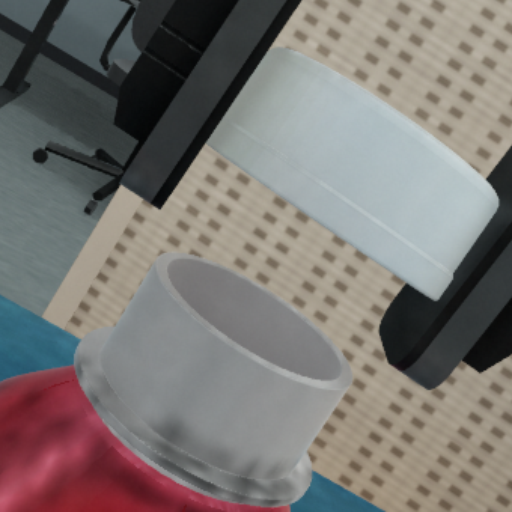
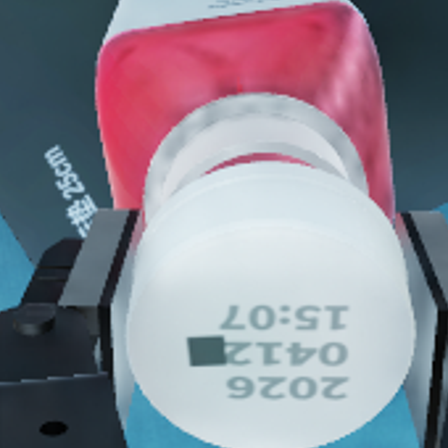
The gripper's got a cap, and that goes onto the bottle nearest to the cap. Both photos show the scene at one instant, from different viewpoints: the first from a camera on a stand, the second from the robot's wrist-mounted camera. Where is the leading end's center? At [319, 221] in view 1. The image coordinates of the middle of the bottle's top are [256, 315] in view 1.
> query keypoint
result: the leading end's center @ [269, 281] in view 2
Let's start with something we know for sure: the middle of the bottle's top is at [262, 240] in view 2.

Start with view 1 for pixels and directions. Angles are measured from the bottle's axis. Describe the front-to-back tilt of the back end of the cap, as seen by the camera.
Leaning away from the camera
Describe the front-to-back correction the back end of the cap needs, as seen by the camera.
Leaning toward the camera
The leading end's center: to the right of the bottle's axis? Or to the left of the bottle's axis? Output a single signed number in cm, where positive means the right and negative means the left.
0.01
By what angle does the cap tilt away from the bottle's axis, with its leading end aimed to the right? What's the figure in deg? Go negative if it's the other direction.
-2
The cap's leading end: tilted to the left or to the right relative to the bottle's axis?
left
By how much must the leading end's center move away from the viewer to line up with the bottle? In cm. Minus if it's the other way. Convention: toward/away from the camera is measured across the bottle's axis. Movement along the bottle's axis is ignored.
0.04
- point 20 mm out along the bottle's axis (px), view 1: [329, 202]
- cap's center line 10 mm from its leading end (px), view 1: [358, 163]
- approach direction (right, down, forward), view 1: [-0.53, 0.83, 0.17]
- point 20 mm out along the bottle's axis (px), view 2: [271, 293]
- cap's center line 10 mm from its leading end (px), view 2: [270, 321]
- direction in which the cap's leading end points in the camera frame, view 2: [-0.01, -0.48, 0.88]
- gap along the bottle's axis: 1.70 cm
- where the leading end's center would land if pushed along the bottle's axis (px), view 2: [262, 237]
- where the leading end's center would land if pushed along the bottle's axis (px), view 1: [256, 316]
